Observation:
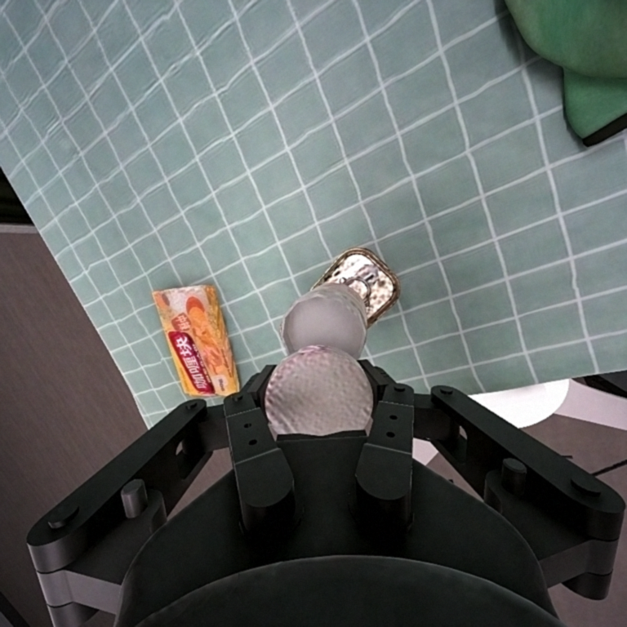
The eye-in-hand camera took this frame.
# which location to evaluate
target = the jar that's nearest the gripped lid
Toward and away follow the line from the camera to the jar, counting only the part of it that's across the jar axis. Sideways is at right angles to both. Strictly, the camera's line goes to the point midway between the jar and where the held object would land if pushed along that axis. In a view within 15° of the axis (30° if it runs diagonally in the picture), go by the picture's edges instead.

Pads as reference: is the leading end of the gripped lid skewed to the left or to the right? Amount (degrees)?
0°

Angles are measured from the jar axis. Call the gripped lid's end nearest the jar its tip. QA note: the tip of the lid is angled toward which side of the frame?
Left

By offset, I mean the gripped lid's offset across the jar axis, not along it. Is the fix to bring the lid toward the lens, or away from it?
Toward the lens, 25 mm.

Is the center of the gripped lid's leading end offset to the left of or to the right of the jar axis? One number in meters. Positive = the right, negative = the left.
0.012

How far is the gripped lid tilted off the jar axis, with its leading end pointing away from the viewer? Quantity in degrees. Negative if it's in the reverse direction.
11

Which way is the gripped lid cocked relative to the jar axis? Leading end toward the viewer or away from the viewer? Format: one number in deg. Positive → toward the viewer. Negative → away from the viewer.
-11
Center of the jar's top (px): (321, 336)
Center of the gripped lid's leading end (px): (318, 393)
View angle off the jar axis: 25°
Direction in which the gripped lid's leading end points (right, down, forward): [-0.01, -0.18, 0.98]
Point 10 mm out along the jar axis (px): (317, 343)
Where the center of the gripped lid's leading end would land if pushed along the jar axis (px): (323, 380)
